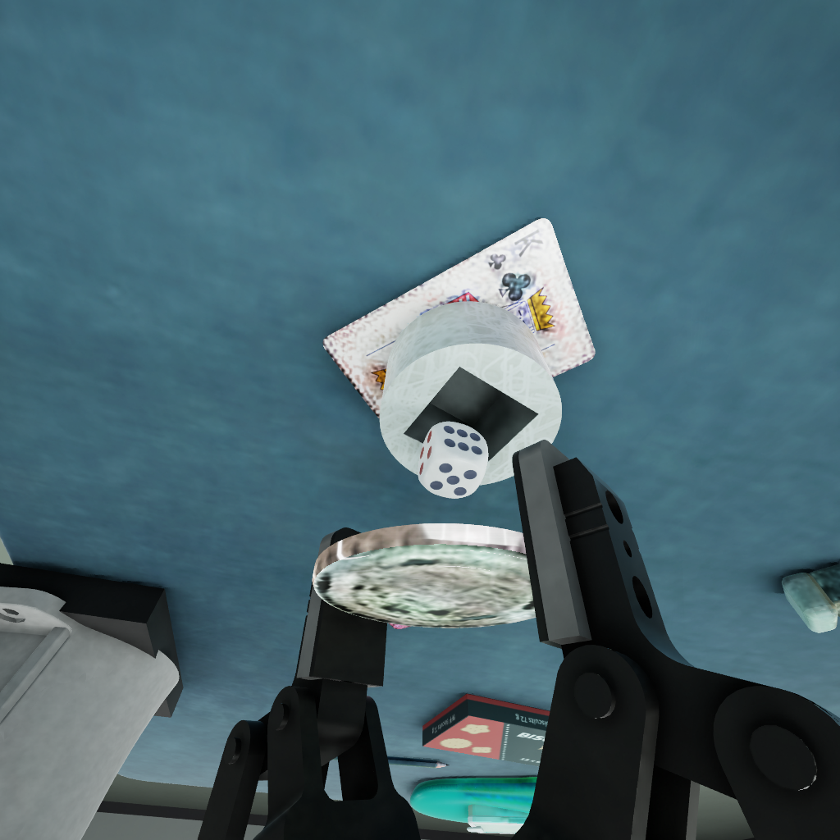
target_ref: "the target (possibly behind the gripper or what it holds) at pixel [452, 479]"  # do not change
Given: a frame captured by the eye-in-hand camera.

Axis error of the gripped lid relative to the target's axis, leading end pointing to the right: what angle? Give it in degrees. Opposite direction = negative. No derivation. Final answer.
+1
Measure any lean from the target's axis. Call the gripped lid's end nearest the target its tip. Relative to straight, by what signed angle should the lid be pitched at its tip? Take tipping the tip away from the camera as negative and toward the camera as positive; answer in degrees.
-12°
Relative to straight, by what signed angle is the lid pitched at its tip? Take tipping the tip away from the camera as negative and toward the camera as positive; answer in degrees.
+12°
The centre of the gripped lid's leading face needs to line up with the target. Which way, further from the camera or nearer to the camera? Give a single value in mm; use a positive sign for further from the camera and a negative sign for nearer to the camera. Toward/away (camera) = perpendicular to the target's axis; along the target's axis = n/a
0
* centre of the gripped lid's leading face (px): (443, 579)
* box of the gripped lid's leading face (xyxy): [315, 523, 574, 614]
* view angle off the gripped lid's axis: 72 degrees
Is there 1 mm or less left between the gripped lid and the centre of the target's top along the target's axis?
no
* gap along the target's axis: 32 mm
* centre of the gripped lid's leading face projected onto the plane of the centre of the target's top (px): (440, 479)
